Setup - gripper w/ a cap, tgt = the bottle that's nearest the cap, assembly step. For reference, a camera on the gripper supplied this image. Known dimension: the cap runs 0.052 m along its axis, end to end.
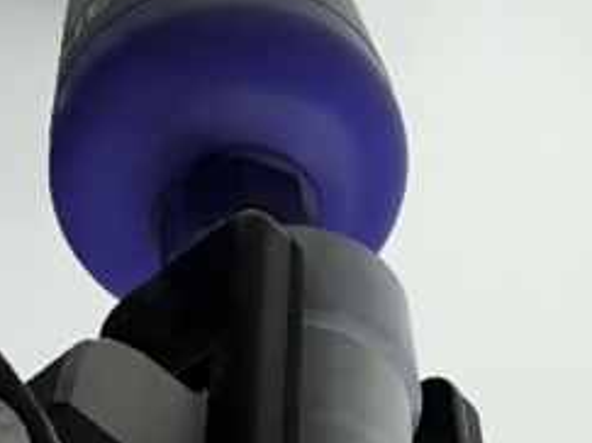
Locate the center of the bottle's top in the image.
(245, 272)

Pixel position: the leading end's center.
(292, 322)

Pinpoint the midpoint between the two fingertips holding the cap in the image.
(298, 356)

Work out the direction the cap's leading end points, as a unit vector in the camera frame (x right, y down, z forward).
[-0.02, -0.59, 0.80]

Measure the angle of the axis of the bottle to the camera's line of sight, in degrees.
35.3°

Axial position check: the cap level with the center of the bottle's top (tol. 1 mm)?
No

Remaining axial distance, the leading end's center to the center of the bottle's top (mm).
15.5 mm

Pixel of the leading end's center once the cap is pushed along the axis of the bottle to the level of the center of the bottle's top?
(276, 242)

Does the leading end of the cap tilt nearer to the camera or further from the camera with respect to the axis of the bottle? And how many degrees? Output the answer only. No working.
Further, 1.5°

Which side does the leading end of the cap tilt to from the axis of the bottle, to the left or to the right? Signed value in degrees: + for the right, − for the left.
7.2

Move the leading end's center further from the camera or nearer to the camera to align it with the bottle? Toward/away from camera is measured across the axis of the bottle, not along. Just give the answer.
Further

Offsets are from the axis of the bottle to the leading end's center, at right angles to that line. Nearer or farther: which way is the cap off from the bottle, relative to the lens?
Nearer

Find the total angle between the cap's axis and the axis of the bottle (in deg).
7.4°
